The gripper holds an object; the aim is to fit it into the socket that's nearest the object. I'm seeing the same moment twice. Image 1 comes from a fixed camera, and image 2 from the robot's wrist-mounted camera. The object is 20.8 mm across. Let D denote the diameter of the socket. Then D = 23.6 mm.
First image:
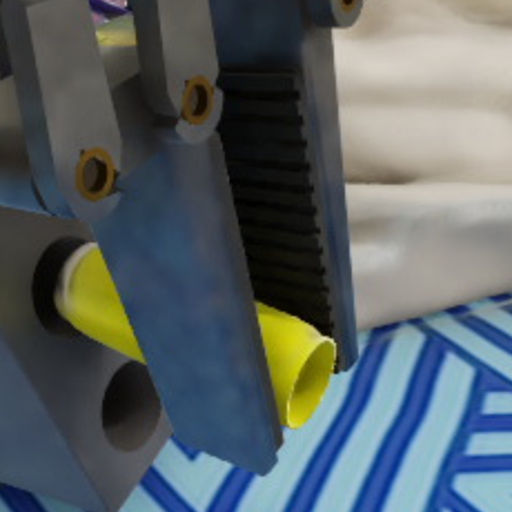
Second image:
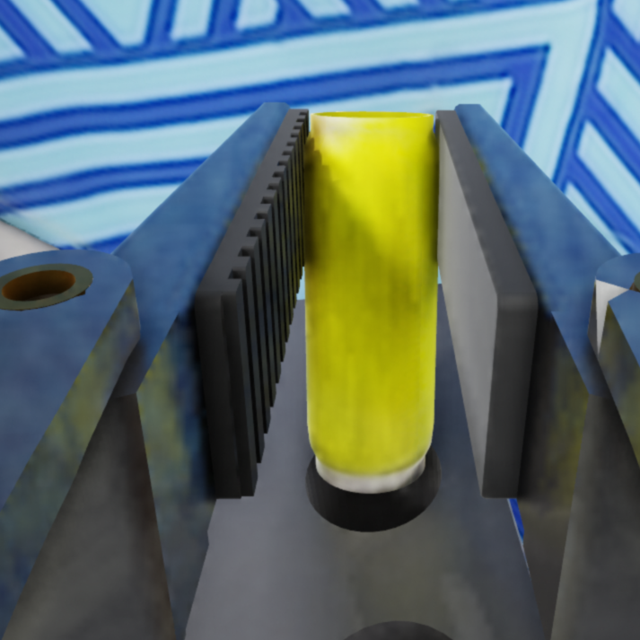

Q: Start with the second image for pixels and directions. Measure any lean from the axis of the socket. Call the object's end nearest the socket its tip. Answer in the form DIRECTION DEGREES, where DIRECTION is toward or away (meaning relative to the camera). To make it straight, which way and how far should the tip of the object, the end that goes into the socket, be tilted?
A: away 16
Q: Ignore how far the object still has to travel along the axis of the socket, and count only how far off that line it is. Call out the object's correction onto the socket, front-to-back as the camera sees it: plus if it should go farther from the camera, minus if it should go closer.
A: +2.0 mm
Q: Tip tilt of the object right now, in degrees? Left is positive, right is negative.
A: +7°
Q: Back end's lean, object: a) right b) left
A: a
